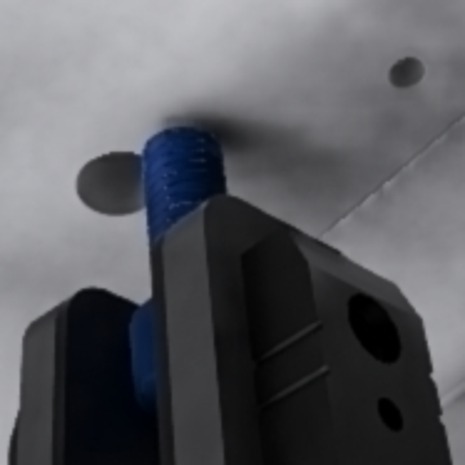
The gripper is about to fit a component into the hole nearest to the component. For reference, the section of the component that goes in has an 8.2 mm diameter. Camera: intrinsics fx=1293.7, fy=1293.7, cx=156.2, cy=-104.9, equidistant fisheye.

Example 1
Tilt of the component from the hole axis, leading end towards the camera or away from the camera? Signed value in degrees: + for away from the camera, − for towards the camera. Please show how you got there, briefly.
If it were straight, the component would be seen about 40° from end-on
It's seen about 51° from end-on
Its tail end leans 51 - 40 = 11° away from the camera, so its leading end points towards the camera
Answer: -11
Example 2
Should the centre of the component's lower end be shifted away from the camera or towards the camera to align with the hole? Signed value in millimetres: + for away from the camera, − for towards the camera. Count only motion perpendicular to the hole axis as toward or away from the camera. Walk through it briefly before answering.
Leading end at [181, 149], hole at [119, 185]
Gap along the axis ≈ 1.5 mm
Pushed straight in, it lands at [179, 140]
Its miss has a component of 38.6 px towards the camera
Scale that way ≈ 7.28 px/mm
Offset = 38.6 / 7.28 = 5.3 mm
Answer: 5.3
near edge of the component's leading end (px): [179, 123]
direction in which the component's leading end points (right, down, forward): [-0.07, -0.64, 0.77]
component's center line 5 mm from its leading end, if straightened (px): [185, 181]
